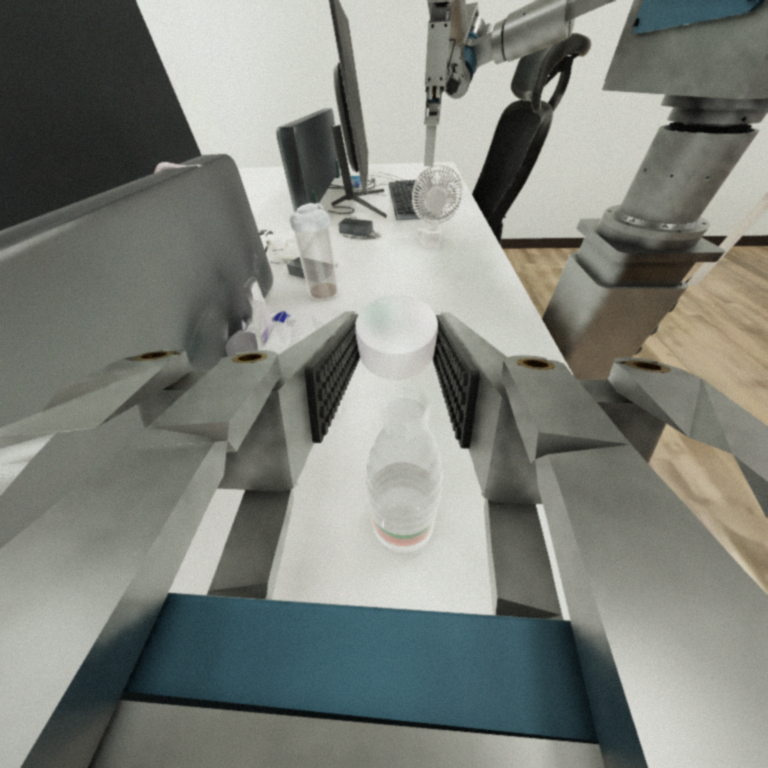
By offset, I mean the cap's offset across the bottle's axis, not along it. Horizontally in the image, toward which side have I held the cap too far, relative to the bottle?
The left.
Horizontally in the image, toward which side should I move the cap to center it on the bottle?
The right.
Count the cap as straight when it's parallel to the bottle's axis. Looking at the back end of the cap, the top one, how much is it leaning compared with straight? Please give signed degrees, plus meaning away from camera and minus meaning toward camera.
-11°
